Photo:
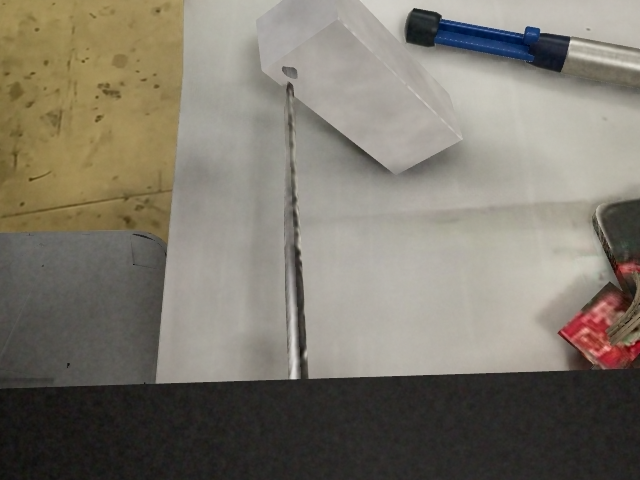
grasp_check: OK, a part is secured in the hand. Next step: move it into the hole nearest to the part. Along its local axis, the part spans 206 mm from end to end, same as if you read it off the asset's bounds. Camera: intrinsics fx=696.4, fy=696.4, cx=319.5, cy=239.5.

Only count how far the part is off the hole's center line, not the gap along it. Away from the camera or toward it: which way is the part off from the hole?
toward

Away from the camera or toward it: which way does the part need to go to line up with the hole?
away

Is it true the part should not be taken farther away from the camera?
No

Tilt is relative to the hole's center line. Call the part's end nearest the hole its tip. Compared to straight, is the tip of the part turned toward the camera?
No

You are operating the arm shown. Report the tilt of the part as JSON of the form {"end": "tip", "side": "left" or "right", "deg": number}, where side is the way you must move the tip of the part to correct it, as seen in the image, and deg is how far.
{"end": "tip", "side": "left", "deg": 5}

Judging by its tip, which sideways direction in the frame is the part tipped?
Right

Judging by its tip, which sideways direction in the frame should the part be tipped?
Left

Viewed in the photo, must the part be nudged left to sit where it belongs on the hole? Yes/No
No

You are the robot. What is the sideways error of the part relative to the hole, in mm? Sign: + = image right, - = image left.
-0.9 mm

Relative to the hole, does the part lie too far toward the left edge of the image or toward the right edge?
It lies too far toward the left edge.
